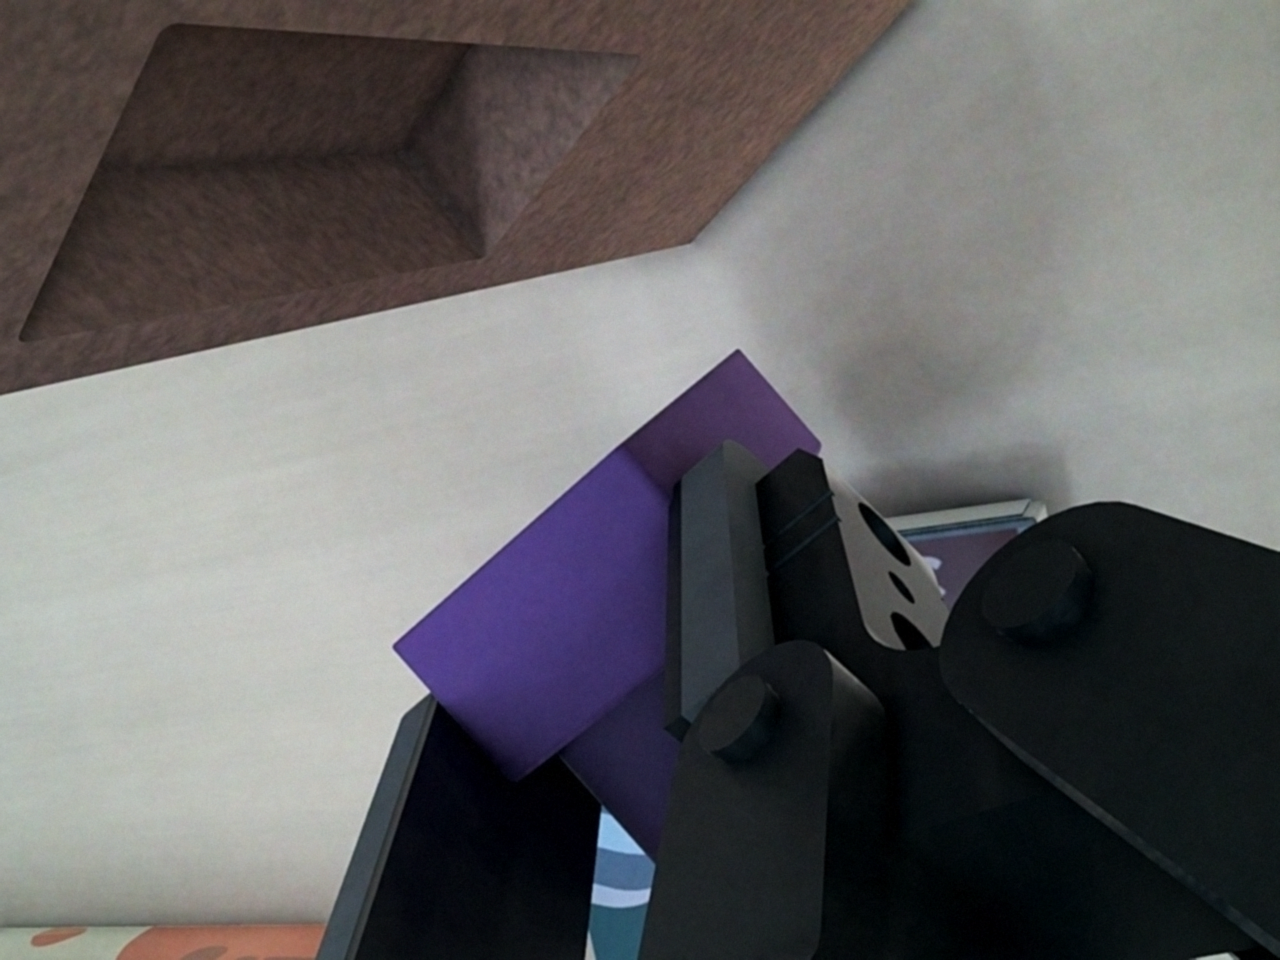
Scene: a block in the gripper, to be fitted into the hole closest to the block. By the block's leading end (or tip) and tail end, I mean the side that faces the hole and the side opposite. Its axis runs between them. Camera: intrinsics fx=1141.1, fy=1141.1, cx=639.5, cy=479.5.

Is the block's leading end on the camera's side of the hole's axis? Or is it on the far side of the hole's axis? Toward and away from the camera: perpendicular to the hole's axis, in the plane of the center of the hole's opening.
Far side
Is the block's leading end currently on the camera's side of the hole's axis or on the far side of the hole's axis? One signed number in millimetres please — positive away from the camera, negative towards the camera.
27.6
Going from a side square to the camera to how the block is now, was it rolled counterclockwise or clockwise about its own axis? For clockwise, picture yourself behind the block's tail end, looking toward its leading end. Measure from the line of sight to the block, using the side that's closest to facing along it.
Counterclockwise
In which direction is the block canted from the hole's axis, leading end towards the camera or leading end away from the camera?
Towards
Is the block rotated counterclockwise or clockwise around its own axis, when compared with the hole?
Clockwise
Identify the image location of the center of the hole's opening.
(376, 177)
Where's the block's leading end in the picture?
(594, 471)
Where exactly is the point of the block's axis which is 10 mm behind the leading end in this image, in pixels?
(650, 535)
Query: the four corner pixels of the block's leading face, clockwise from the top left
(386, 649), (619, 444), (739, 346), (579, 487)
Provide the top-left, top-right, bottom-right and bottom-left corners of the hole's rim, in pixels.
(163, 22), (642, 54), (486, 257), (14, 344)
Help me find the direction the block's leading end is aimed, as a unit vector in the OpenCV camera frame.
[-0.66, -0.75, -0.02]
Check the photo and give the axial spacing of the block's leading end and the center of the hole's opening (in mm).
31.4 mm
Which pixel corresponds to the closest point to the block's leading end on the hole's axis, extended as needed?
(577, 426)
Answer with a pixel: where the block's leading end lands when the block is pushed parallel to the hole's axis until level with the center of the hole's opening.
(433, 270)
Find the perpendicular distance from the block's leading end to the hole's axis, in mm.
27.7 mm
